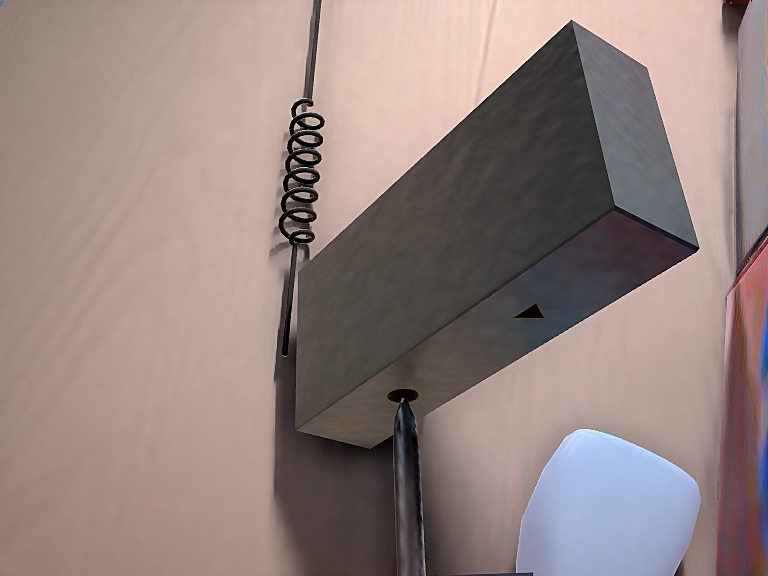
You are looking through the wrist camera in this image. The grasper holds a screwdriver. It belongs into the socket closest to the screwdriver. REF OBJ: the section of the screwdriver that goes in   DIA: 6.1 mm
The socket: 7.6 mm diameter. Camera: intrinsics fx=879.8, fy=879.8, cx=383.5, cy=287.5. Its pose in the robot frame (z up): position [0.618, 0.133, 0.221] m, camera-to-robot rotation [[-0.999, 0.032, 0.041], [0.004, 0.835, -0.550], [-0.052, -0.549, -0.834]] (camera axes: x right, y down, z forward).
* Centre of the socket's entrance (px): (402, 395)
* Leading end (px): (404, 398)
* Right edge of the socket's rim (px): (418, 395)
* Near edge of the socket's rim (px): (402, 388)
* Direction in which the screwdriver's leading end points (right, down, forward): [-0.02, -0.75, 0.66]
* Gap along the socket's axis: 2 mm
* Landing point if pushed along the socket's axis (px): (403, 389)

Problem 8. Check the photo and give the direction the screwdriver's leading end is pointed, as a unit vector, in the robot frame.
[0.02, -0.99, -0.14]

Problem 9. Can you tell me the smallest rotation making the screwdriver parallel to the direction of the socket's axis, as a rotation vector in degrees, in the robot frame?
[-8, 0, 1]

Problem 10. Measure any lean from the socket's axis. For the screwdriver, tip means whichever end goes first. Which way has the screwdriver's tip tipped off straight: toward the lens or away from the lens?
Away from the lens, by 8°.

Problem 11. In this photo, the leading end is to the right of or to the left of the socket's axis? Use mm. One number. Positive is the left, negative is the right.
0

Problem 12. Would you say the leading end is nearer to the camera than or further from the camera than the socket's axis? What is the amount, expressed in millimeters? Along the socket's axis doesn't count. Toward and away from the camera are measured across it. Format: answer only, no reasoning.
Nearer, 3 mm

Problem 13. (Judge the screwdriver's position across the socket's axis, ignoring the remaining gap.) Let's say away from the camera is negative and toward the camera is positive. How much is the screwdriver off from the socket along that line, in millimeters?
+3 mm

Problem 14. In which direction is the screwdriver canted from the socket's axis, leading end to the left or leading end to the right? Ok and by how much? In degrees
Right, 1 degree
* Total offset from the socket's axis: 3 mm
